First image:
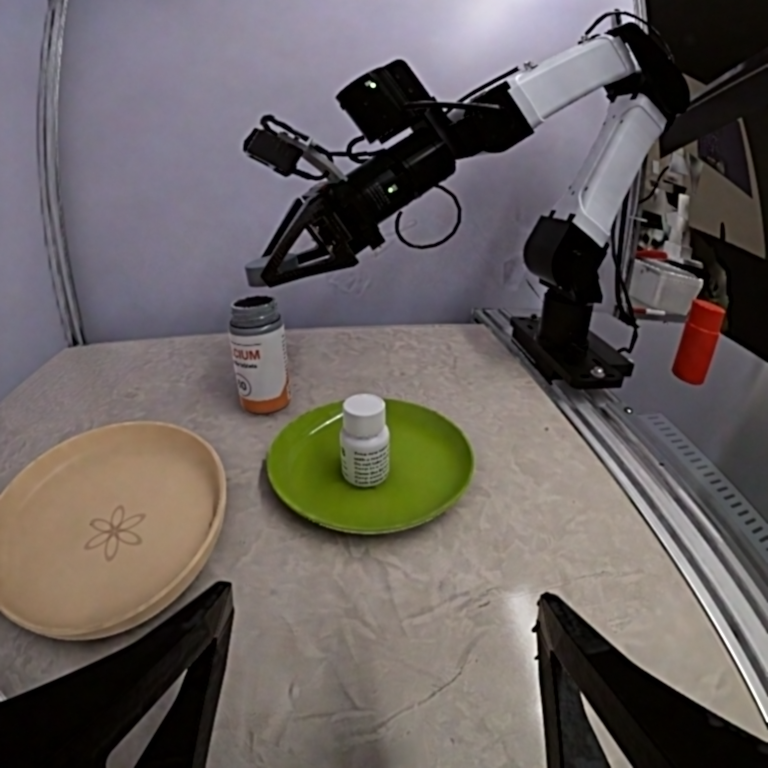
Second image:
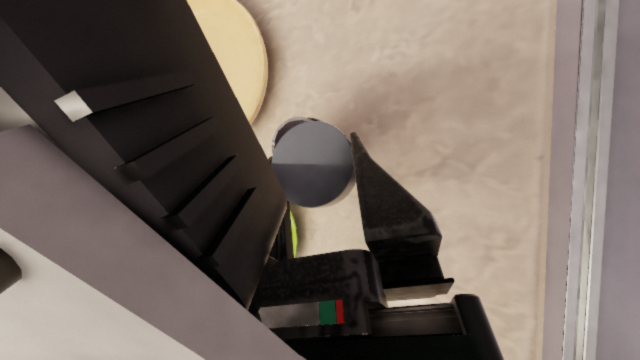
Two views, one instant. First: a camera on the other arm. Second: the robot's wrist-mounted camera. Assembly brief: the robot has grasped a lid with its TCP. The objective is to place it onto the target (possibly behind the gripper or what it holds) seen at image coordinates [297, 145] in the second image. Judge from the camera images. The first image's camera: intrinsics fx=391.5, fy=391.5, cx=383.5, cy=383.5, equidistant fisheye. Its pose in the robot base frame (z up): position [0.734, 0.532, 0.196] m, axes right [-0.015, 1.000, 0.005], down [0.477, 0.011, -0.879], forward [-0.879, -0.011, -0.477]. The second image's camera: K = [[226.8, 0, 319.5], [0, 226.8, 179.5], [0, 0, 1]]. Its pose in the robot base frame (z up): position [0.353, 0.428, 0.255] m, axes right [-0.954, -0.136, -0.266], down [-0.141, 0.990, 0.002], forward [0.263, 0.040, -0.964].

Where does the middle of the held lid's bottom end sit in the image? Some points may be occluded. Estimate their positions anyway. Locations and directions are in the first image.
[274, 278]
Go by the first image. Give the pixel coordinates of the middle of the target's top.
[253, 301]
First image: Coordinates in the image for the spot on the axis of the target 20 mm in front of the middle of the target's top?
[250, 279]
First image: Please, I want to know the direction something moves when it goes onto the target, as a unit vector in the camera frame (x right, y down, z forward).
[0.00, 0.88, 0.48]
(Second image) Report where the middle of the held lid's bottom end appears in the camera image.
[319, 168]
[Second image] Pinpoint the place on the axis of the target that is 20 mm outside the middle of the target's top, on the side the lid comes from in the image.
[285, 140]
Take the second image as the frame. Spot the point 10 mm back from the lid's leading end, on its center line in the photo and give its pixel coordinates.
[314, 165]
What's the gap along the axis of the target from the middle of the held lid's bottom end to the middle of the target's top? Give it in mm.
14.7 mm
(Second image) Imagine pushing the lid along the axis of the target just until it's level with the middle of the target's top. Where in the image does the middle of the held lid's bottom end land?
[325, 169]
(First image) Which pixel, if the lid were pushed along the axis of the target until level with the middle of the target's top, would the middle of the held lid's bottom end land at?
[275, 293]
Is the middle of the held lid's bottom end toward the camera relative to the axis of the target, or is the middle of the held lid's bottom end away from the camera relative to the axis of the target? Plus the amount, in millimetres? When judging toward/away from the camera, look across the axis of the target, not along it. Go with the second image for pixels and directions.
25.0 mm toward
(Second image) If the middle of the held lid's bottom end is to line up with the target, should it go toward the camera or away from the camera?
Away
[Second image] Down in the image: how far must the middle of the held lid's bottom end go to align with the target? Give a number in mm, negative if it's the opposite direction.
-10.3
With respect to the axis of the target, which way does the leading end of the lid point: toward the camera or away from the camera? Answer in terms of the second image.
Toward
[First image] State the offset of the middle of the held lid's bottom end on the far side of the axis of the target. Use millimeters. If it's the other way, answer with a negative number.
17.0
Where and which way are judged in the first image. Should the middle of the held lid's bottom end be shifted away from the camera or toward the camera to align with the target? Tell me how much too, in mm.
17.0 mm toward
